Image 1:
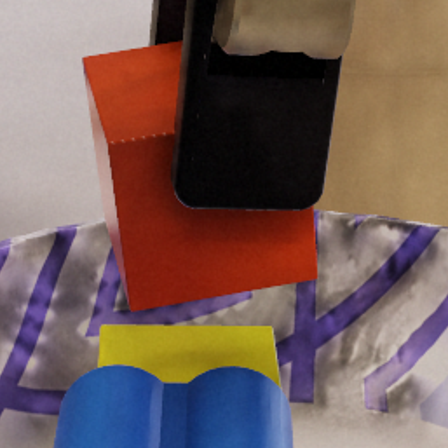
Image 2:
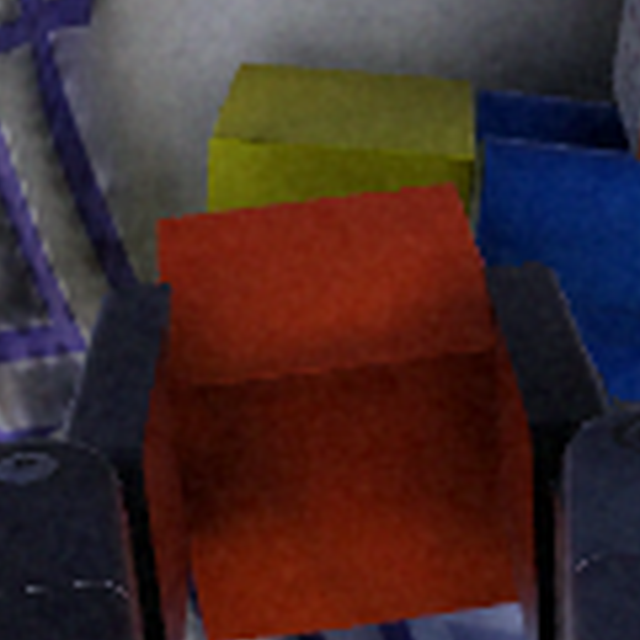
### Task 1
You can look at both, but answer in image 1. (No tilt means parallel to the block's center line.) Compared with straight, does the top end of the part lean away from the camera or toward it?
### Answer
toward

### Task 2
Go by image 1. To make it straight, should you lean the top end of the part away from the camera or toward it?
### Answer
away

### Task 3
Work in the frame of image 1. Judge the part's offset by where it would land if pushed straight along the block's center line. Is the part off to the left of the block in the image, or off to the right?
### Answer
It's off to the right.

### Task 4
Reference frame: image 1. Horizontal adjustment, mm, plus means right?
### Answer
-2.7 mm

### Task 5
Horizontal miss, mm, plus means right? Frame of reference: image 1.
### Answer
2.7 mm

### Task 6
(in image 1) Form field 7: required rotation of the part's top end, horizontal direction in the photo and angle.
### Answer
Right, 6°

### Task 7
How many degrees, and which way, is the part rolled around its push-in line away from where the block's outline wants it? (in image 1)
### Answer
8° counterclockwise.
